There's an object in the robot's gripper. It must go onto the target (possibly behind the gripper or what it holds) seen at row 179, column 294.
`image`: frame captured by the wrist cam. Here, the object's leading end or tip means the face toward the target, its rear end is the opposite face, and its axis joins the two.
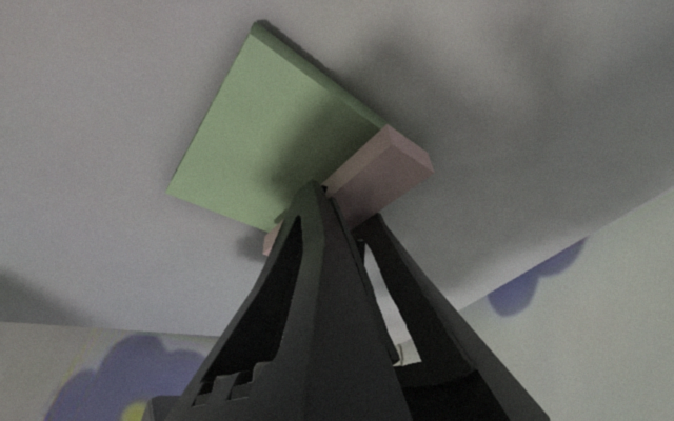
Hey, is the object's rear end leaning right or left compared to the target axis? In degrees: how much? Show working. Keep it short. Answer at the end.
Leading end at [333, 201]
10 mm back along its center line: [334, 222]
If it were straight, that would be at [334, 221]
The difference has a component of 0.4 px right
At about 2.71 px/mm, that's 0.4 / 2.71 = 0.1 mm
Its rear end leans asin(0.1 / 10) = 1° that way, so its leading end points left
Final answer: right, 1°

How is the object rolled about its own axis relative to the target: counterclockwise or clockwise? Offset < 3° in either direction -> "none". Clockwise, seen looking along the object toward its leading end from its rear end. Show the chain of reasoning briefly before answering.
Across its leading end, its midline runs from [312, 191] to [352, 209]
Matched to the target, that would run from [313, 191] to [352, 209]
So it's rolled about 1° counterclockwise
Final answer: none

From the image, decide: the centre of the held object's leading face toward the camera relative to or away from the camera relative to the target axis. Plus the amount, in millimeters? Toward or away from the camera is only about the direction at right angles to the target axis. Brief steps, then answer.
Leading end at [333, 201], target at [294, 179]
Gap along the axis ≈ 9.3 mm
Pushed straight on, it lands at [332, 184]
Its miss has a component of 3.6 px away from the camera
Scale that way ≈ 1.76 px/mm
Offset = 3.6 / 1.76 = 2.0 mm
Final answer: away, 2.0 mm

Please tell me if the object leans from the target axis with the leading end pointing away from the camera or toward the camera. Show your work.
Leading end at [333, 201]
10 mm back along its center line: [334, 222]
If it were straight, that would be at [334, 221]
The difference has a component of 0.9 px away from the camera
At about 1.66 px/mm, that's 0.9 / 1.66 = 0.5 mm
Its rear end leans asin(0.5 / 10) = 3° that way, so its leading end points toward the camera
Final answer: toward

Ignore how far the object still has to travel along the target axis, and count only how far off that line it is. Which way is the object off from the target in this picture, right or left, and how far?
Right, 15.6 mm

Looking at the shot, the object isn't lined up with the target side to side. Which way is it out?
Right
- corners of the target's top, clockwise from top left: [249, 30], [431, 165], [315, 251], [163, 193]
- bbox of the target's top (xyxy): [163, 30, 431, 251]
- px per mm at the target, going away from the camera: 1.8
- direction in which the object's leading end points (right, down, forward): [-0.05, -0.80, 0.59]
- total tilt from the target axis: 3°
